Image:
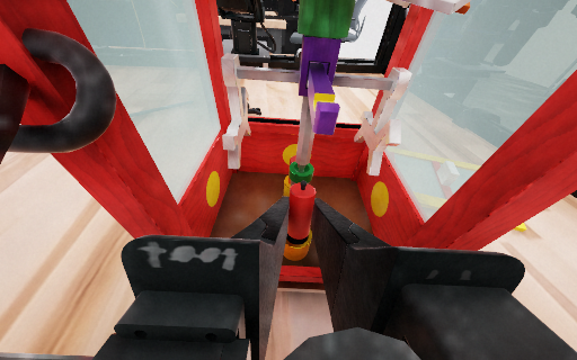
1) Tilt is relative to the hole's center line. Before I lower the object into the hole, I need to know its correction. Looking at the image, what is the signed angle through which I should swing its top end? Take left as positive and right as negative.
-2°
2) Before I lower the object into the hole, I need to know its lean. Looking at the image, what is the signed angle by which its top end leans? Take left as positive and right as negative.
2°
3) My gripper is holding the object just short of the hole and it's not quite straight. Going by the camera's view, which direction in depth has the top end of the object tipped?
Away from the camera
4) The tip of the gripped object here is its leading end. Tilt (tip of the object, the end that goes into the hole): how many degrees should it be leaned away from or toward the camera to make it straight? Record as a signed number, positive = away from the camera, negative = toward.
12°
